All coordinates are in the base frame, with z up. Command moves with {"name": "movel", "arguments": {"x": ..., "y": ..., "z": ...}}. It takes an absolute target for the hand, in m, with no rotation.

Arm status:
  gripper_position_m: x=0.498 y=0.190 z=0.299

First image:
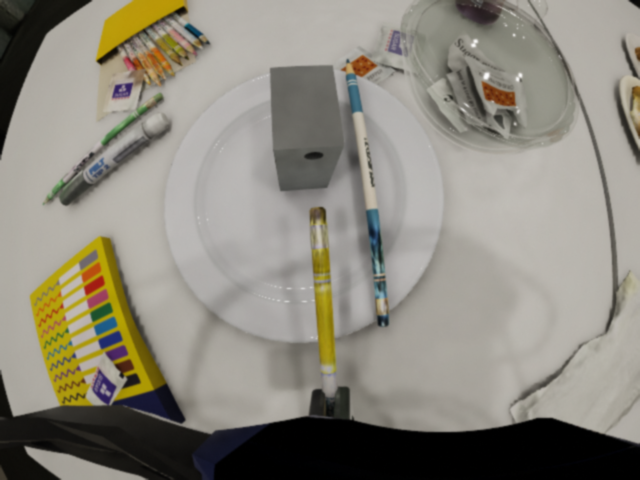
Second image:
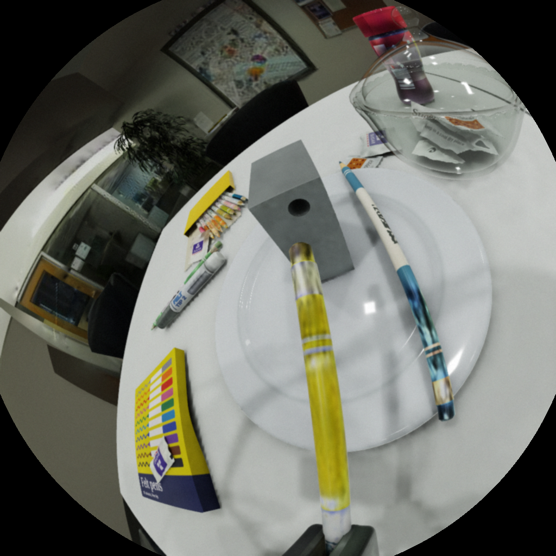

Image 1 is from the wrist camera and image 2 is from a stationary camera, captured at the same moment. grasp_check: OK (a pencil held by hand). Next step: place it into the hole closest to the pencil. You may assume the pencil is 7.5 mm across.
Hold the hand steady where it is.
{"name": "movel", "arguments": {"x": 0.498, "y": 0.190, "z": 0.299}}
